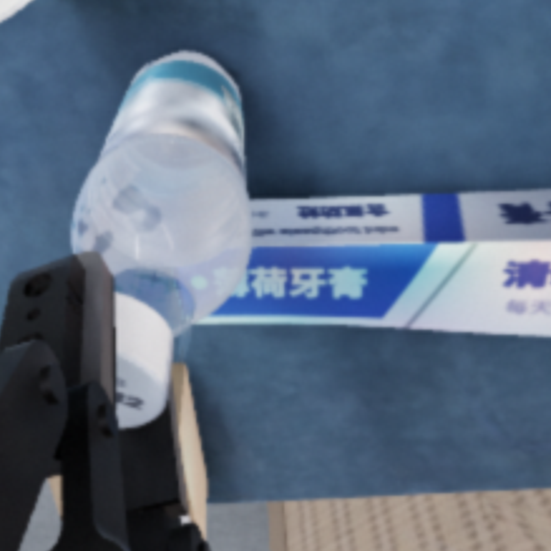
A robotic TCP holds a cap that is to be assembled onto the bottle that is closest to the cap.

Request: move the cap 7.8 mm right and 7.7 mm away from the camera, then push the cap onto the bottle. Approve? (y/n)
No. Swing the cap's tail end 7.1° towards the camera, pivoting on its leading end. Then make that move, and push it straight on.

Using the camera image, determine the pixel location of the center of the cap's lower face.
(110, 331)

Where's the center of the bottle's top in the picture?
(141, 339)

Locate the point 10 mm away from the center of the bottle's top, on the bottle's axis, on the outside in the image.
(135, 369)

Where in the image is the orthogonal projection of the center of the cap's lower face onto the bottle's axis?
(137, 361)

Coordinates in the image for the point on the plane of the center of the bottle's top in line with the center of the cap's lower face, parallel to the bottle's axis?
(115, 309)
